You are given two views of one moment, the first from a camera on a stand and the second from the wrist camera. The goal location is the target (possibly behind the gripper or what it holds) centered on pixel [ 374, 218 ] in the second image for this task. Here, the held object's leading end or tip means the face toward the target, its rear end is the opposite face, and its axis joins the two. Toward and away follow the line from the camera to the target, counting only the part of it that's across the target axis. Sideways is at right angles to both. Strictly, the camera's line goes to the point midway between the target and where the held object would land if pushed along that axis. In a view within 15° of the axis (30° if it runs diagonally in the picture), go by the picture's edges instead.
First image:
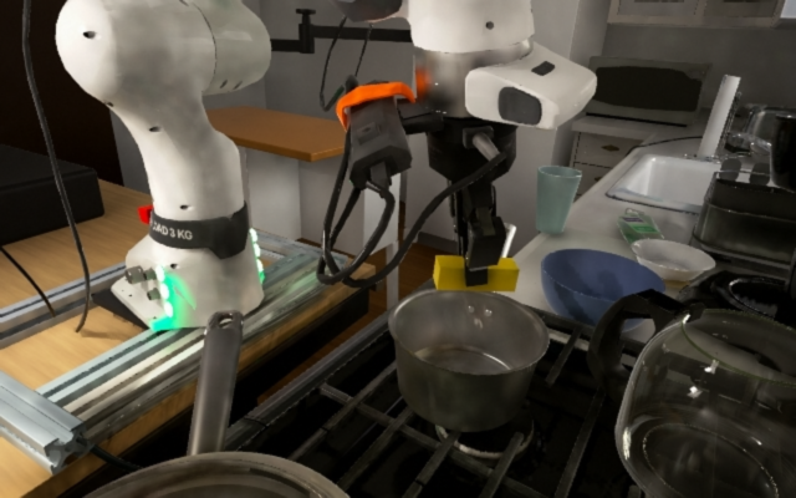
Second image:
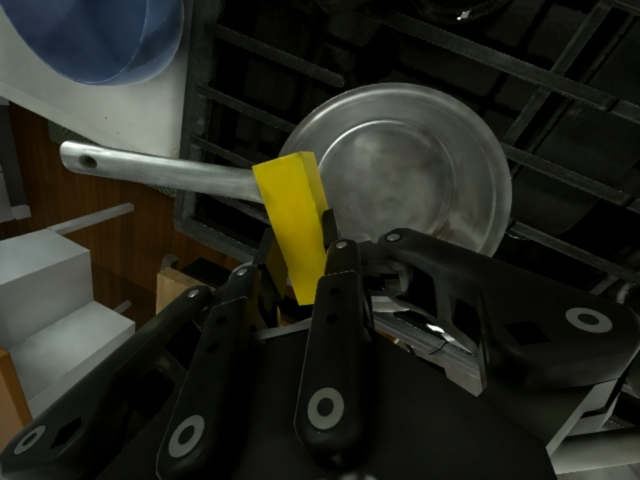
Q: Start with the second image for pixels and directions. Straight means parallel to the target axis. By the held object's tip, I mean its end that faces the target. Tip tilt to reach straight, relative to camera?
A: 3° toward the camera.

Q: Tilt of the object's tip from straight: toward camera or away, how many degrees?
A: Away, 3°

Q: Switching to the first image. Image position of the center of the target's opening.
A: [467, 323]

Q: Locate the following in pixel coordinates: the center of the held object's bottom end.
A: [473, 284]

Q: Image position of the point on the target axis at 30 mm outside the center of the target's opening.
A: [470, 297]

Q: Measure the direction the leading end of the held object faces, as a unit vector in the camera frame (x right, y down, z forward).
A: [-0.08, 0.89, 0.44]

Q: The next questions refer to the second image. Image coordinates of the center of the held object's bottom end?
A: [311, 223]

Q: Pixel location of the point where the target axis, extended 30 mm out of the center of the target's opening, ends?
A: [372, 234]

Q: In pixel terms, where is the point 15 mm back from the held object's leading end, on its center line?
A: [305, 231]

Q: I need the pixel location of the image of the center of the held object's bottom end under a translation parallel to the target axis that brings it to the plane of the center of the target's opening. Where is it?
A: [321, 212]

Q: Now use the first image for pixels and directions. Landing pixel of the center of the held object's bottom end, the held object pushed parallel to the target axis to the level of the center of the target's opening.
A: [470, 305]
